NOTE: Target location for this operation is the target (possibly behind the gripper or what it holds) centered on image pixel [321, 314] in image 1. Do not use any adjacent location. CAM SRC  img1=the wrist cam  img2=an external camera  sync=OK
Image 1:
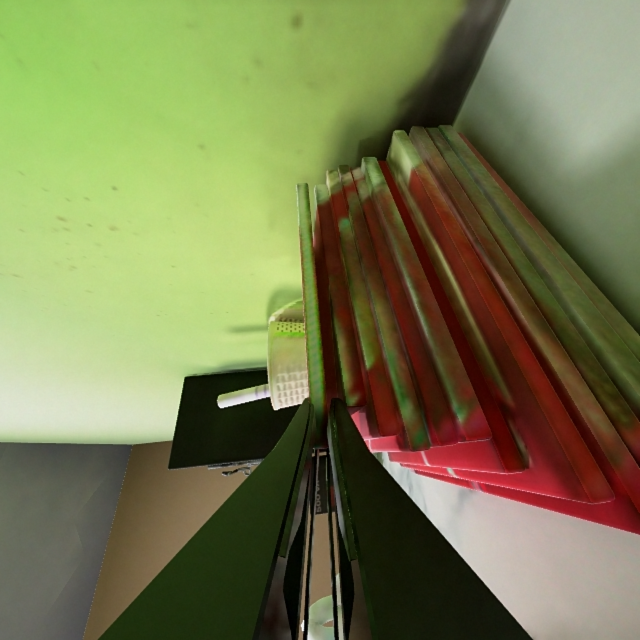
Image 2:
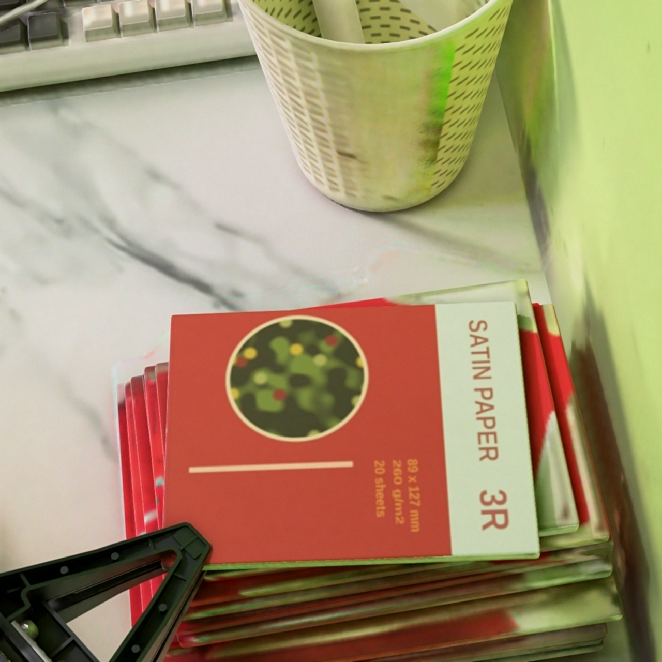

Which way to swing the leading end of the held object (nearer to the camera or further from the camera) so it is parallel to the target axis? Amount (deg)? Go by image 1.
further, 1°
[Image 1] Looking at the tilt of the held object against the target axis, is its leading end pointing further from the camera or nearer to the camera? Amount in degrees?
nearer, 1°
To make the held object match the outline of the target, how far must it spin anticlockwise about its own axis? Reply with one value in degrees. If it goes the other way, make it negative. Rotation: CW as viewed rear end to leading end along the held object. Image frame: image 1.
6
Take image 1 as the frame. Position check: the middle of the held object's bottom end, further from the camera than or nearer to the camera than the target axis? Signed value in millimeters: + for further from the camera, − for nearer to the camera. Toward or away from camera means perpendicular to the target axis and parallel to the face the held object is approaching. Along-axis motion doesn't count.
-11.2
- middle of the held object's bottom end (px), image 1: (315, 323)
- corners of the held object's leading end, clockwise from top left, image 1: (308, 181), (331, 448), (321, 430), (310, 279)
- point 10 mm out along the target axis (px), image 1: (307, 315)
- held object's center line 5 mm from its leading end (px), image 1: (308, 324)
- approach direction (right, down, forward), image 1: [0.99, -0.07, 0.08]
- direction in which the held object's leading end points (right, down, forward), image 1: [1.00, -0.06, 0.06]
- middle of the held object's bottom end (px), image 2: (346, 434)
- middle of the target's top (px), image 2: (371, 419)
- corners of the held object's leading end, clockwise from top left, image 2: (172, 321), (514, 308), (539, 559), (163, 572)
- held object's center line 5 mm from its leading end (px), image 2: (346, 429)
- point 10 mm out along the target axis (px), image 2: (370, 409)
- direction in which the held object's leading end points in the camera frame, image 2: [0.04, 0.47, 0.88]
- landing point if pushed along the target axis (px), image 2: (347, 440)
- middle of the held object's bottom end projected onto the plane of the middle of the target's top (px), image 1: (323, 323)
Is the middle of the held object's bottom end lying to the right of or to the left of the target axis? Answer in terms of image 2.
left
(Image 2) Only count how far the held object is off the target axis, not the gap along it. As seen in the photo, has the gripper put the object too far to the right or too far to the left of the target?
It has put it too far to the left.
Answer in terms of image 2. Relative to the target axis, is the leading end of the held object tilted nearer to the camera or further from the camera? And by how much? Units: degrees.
nearer, 1°
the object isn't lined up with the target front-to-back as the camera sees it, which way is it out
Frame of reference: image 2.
forward, toward the camera
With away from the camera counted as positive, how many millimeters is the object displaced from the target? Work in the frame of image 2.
-7.6 mm
